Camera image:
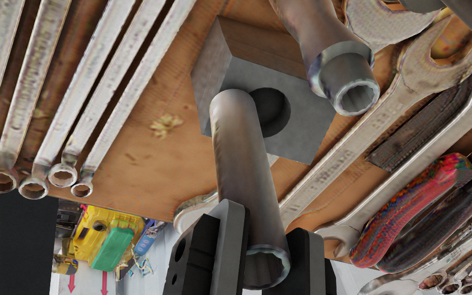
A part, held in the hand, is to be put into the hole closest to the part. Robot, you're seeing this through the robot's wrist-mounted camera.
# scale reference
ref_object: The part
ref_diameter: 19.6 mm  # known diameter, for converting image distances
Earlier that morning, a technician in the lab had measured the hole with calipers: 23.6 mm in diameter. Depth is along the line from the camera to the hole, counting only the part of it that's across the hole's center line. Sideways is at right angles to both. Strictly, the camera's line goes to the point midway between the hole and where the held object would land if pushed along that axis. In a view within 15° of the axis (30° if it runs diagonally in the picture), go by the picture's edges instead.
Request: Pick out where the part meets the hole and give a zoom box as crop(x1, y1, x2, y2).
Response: crop(140, 30, 360, 250)
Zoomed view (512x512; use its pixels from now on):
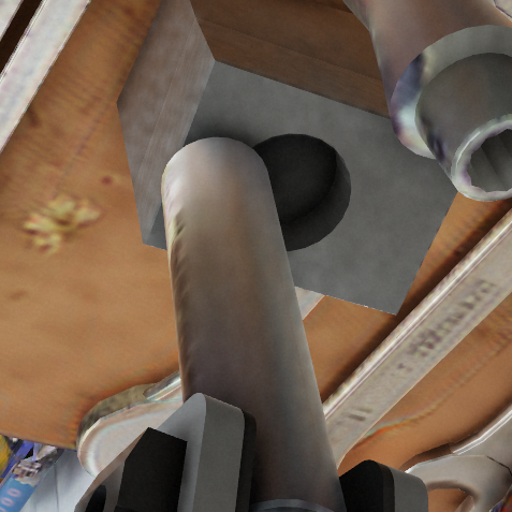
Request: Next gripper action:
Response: Swing the part's back end 5.1 degrees right and 5.7 degrees to the near side, pivoting on its leading end. Shift the part 12 mm right and 8 mm to the far side. Then guide it straight in.
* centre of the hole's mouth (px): (288, 194)
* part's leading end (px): (215, 185)
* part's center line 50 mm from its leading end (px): (243, 357)
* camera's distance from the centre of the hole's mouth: 20.8 cm
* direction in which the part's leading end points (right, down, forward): [-0.09, -0.56, 0.82]
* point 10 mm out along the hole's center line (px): (299, 216)
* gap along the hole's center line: 2 mm
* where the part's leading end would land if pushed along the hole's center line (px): (214, 182)
